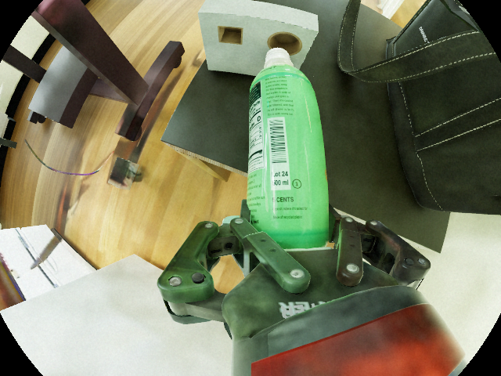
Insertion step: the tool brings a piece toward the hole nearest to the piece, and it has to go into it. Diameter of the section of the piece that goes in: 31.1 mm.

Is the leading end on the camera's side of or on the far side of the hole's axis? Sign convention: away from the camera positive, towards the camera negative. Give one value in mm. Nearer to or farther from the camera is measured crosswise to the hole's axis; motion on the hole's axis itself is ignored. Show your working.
Leading end at [277, 55], hole at [284, 44]
Gap along the axis ≈ 11.6 mm
Pushed straight in, it lands at [278, 48]
Its miss has a component of 5.5 px away from the camera
Scale that way ≈ 0.57 px/mm
Offset = 5.5 / 0.57 = 9.6 mm
Answer: 9.6
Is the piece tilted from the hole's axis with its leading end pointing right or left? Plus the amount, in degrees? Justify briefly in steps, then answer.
Leading end at [277, 55]
50 mm back along its center line: [280, 85]
If it were straight, that would be at [272, 87]
The difference has a component of 7.6 px right
At about 0.97 px/mm, that's 7.6 / 0.97 = 7.8 mm
Its tail end leans asin(7.8 / 50) = 9° that way, so its leading end points left
Answer: 9° left
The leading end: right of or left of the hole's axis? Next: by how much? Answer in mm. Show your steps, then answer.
Leading end at [277, 55], hole at [284, 44]
Gap along the axis ≈ 11.6 mm
Pushed straight in, it lands at [278, 48]
Its miss has a component of 5.8 px left
Scale that way ≈ 0.86 px/mm
Offset = 5.8 / 0.86 = 6.7 mm
Answer: 6.7 mm left
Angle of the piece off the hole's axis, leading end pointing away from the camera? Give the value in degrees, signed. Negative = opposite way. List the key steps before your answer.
If it were straight, the piece would be seen about 46° from end-on
It's seen about 41° from end-on
Its tail end leans 46 - 41 = 5° towards the camera, so its leading end points away from the camera
Answer: 5
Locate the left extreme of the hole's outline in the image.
[269, 42]
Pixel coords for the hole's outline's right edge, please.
[299, 46]
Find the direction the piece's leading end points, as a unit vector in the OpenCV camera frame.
[0.01, -0.98, 0.17]
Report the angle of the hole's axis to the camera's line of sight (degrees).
42
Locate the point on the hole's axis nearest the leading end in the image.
[283, 50]
